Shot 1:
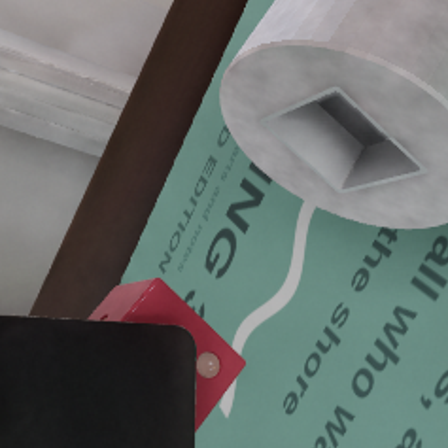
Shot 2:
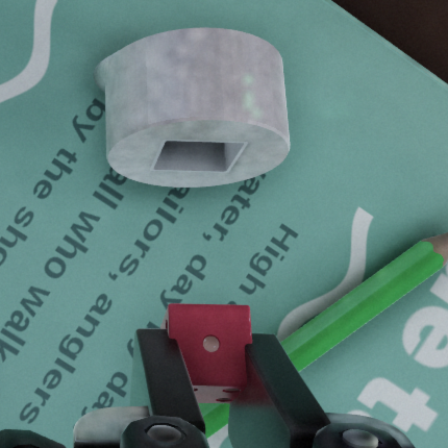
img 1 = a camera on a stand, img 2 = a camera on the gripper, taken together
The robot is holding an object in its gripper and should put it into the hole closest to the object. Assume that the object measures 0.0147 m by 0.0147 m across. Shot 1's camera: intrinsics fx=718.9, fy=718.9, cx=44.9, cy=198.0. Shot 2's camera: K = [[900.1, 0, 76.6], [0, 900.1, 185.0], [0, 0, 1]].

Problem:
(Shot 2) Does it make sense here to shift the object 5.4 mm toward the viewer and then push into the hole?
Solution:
Not yet. That move goes the wrong way. Tilt the object's rear end 6° away from the viewer, pivoting on its leading end. Turn it 3° clockwise, as seen from its rear end. Move the object 5.4 mm away from the viewer. Then slide it straight in.
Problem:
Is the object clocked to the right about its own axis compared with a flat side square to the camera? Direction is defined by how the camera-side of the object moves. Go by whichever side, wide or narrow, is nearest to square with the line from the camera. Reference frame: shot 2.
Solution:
yes
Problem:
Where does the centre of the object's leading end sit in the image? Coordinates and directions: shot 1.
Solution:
(178, 320)
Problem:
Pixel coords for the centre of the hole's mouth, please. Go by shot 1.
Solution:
(338, 144)
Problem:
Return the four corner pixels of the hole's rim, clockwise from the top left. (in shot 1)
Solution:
(264, 122), (336, 90), (422, 169), (339, 190)
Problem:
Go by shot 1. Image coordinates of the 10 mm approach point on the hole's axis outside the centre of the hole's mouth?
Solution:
(304, 199)
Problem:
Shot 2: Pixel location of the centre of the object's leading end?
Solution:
(203, 315)
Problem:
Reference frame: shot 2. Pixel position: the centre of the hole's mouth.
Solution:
(197, 156)
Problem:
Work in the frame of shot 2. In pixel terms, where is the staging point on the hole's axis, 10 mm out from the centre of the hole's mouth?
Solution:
(199, 202)
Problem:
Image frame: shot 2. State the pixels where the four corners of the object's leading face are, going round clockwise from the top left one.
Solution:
(168, 302), (250, 304), (235, 328), (159, 326)
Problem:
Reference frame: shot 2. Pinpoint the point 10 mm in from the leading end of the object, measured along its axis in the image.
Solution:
(205, 368)
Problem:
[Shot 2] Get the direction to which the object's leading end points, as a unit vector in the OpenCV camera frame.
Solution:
[0.02, -0.90, 0.43]
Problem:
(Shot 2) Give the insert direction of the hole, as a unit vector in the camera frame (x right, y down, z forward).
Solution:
[0.00, -0.94, 0.34]
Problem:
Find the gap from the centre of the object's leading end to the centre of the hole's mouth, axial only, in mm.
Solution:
34.1 mm
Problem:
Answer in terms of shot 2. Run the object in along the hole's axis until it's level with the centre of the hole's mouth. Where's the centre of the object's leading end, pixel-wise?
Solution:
(194, 147)
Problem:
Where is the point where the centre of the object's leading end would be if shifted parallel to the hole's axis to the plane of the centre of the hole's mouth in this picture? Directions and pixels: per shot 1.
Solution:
(304, 123)
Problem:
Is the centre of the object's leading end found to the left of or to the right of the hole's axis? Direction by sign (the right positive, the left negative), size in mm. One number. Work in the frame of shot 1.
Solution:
-5.3
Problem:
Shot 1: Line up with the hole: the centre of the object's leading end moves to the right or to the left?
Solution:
right
